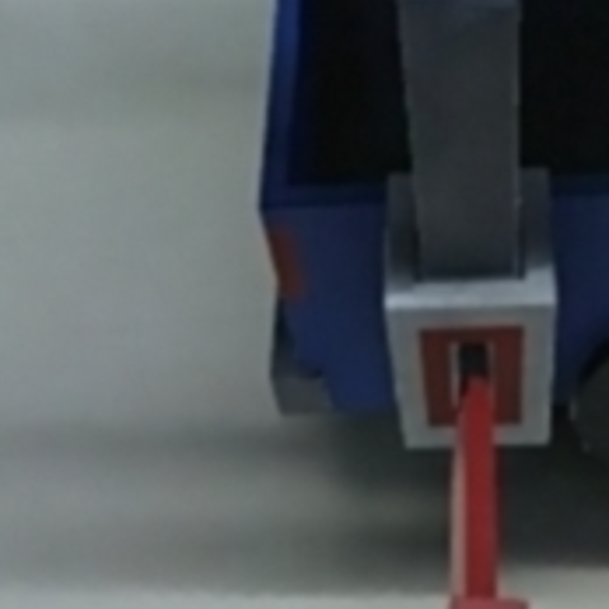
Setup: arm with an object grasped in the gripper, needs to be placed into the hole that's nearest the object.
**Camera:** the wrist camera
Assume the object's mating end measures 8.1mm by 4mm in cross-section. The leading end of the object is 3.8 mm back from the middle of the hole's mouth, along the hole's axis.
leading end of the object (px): (474, 388)
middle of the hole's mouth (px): (472, 378)
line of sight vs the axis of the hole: 51°
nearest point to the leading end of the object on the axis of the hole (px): (472, 400)
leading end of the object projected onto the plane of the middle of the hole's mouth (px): (473, 366)
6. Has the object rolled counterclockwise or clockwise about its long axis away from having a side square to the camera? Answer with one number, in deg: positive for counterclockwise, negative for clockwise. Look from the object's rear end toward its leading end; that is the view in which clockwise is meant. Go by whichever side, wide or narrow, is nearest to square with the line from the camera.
-10
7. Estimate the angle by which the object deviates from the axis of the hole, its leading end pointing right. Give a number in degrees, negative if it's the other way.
1
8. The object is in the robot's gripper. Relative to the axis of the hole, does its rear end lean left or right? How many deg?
left, 1°
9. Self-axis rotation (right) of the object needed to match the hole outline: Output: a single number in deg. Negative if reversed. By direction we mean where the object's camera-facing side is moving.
-12
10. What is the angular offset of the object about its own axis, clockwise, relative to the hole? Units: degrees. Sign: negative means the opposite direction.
12
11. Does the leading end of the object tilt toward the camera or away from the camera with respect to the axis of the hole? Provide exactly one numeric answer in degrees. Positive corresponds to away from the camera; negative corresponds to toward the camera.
-4
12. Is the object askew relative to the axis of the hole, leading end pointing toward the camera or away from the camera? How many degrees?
toward, 4°
